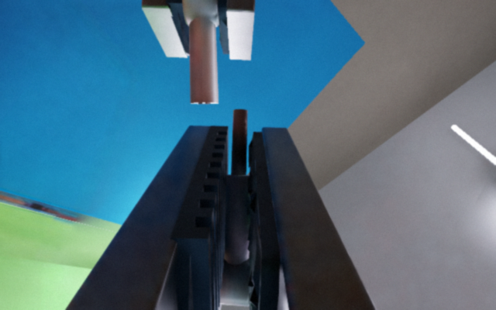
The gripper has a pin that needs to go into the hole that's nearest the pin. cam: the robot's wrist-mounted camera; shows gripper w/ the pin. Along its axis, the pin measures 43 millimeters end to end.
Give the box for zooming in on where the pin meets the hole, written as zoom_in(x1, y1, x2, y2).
zoom_in(160, 70, 340, 250)
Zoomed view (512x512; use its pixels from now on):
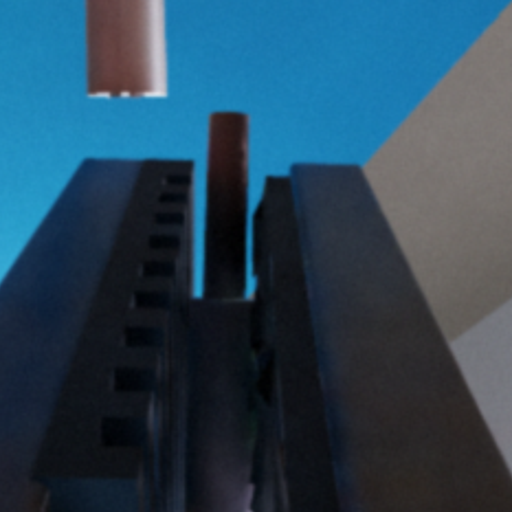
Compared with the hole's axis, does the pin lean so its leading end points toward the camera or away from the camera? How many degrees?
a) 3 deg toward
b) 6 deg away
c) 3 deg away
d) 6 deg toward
b
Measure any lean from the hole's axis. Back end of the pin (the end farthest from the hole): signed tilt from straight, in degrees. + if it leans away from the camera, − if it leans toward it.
-6°
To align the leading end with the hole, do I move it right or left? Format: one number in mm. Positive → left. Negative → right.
8.2
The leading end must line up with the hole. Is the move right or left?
left
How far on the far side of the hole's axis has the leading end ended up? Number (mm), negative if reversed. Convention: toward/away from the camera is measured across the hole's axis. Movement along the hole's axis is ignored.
-2.4
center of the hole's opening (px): [127, 93]
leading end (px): [229, 111]
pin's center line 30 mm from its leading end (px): [218, 493]
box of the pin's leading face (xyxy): [208, 107, 249, 115]
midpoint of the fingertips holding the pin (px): [220, 295]
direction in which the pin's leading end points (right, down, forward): [0.03, -1.00, 0.03]
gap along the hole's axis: 1.3 mm
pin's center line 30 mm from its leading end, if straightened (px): [217, 480]
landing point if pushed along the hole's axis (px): [229, 95]
